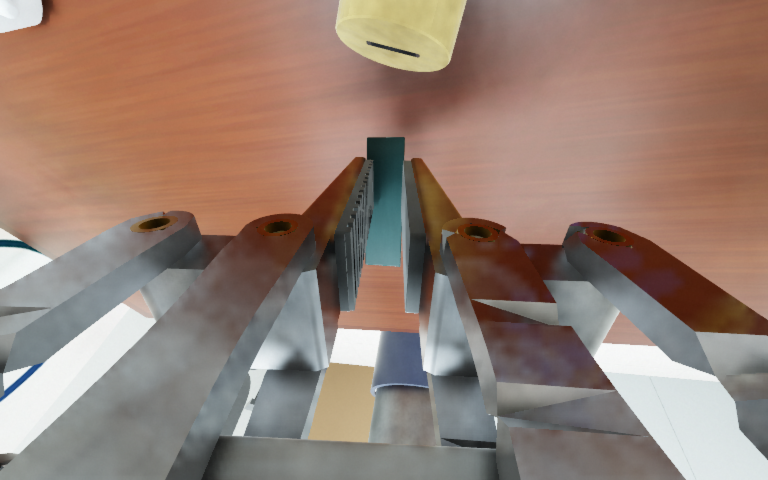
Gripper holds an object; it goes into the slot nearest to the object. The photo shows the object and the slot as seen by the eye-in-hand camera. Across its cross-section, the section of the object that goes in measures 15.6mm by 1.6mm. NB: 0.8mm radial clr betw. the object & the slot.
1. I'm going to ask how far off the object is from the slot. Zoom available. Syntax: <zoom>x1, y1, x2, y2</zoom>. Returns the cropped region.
<zoom>270, 0, 590, 320</zoom>
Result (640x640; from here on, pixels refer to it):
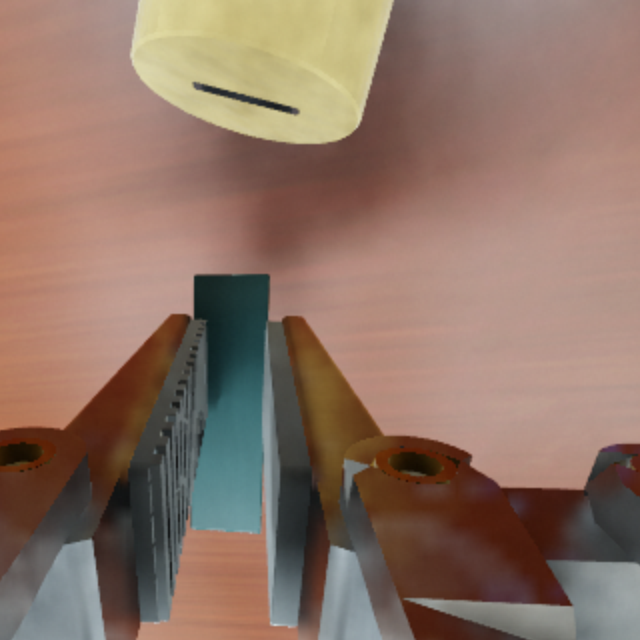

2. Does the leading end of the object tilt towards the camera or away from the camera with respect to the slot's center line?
away

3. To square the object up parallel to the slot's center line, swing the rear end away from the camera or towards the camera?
away

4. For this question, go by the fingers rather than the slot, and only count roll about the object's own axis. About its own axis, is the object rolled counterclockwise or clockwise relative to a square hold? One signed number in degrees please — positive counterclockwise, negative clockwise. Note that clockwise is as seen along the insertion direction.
8

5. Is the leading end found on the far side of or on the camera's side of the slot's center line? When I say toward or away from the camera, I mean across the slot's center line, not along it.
far side

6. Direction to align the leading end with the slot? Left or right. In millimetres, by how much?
5 mm left

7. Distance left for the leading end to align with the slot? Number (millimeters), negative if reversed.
5

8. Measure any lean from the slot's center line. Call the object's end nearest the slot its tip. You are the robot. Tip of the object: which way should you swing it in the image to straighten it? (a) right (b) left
a

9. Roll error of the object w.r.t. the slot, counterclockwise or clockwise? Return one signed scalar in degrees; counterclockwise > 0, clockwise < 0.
7
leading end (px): (231, 274)
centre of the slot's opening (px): (246, 98)
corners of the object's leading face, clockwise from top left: (193, 274), (269, 273), (270, 275), (195, 275)
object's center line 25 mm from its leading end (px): (228, 399)
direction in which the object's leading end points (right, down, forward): [0.02, -0.99, -0.17]
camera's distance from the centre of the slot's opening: 12.0 cm
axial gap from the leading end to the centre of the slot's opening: 29 mm
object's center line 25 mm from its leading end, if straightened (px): (204, 394)
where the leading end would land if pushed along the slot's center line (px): (268, 114)
